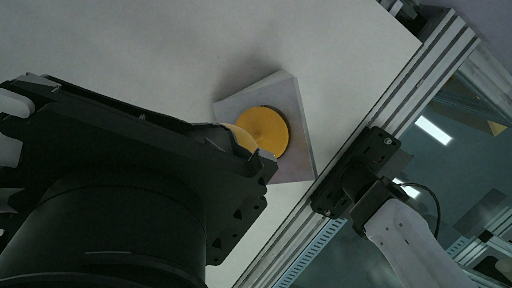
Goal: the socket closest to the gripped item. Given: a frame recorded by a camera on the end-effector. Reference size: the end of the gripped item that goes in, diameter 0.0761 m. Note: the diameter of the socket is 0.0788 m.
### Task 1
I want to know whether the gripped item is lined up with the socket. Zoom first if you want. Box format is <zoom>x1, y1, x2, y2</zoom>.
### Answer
<zoom>220, 80, 330, 190</zoom>
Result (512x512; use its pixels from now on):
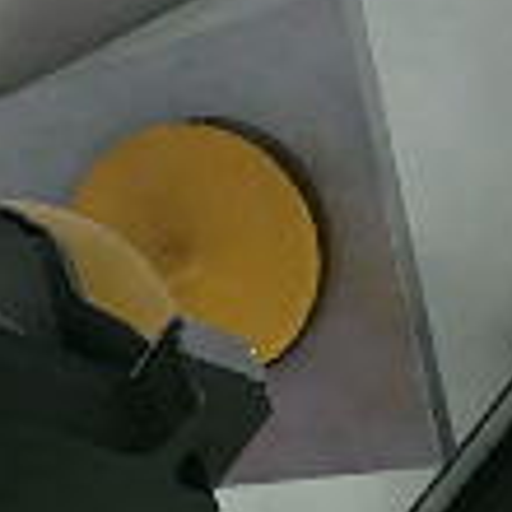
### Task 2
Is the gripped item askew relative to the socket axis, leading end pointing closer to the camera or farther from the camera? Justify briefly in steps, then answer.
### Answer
Leading end at (189, 255)
50 mm back along its center line: (123, 302)
If it were straight, that would be at (94, 276)
The difference has a component of 20.7 px closer to the camera
At about 3.32 px/mm, that's 20.7 / 3.32 = 6.2 mm
Its tail end leans asin(6.2 / 50) = 7° that way, so its leading end points farther from the camera
Final answer: Farther
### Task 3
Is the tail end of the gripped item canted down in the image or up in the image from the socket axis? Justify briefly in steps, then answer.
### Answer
Leading end at (189, 255)
50 mm back along its center line: (123, 302)
If it were straight, that would be at (94, 276)
The difference has a component of 31.4 px down in the image
At about 3.98 px/mm, that's 31.4 / 3.98 = 7.9 mm
Its tail end leans asin(7.9 / 50) = 9° that way, so its leading end points up in the image
Final answer: Down
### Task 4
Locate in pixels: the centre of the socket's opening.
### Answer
(207, 249)
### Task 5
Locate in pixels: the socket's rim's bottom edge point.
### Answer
(236, 379)
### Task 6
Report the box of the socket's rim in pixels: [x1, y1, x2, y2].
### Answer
[95, 115, 331, 379]
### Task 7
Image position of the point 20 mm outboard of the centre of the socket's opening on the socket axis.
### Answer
(174, 257)
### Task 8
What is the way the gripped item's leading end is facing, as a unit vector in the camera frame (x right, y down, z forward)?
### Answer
[0.35, -0.27, 0.90]
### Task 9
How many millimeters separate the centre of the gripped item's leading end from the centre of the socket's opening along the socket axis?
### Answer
Hard to tell at this size: probably 0 to 17 mm. A closer look would settle it.
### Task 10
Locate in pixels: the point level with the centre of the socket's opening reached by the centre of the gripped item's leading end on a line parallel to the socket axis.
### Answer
(207, 251)
